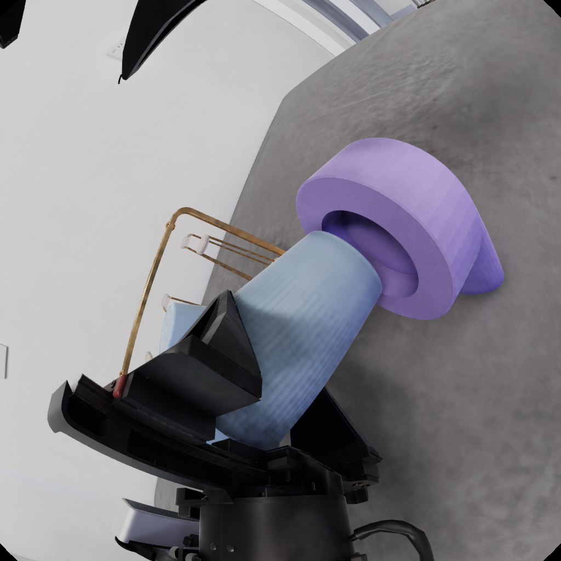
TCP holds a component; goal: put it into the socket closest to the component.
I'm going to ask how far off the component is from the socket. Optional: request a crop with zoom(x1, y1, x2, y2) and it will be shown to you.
zoom(250, 120, 530, 400)
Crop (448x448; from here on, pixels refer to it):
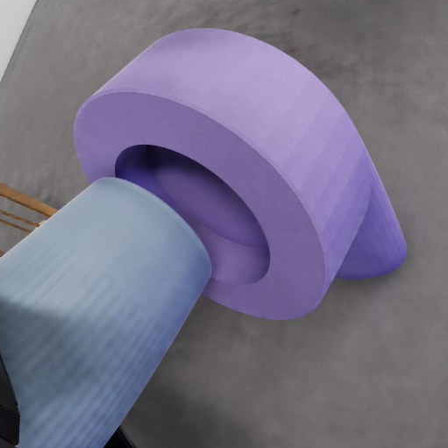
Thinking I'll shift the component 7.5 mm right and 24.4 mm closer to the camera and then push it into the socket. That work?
Yes. It's already straight, so go ahead.
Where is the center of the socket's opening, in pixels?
(187, 220)
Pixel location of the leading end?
(151, 231)
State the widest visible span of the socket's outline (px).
189
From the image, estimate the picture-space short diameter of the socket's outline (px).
88
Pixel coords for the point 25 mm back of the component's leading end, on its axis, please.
(110, 279)
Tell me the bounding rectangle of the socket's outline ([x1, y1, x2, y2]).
[114, 144, 269, 284]
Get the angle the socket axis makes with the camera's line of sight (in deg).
62.7
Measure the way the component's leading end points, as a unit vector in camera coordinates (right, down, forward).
[0.67, -0.73, 0.17]
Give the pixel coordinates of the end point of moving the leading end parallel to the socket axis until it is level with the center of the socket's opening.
(153, 228)
